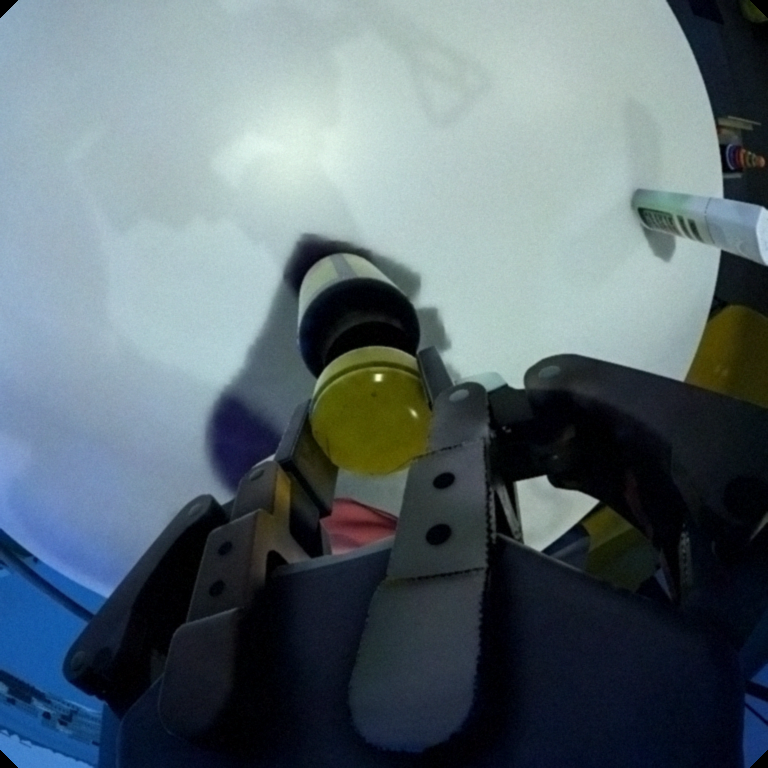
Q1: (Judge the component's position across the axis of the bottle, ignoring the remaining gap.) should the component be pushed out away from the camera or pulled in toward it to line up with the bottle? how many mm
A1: pulled in toward the camera, 8.4 mm
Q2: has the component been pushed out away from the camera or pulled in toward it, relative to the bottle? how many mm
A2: pushed out away from the camera, 8.4 mm
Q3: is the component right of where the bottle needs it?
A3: no
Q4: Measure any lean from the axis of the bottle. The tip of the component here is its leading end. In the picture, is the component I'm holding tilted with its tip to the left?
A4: No
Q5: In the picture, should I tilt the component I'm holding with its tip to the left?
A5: Yes
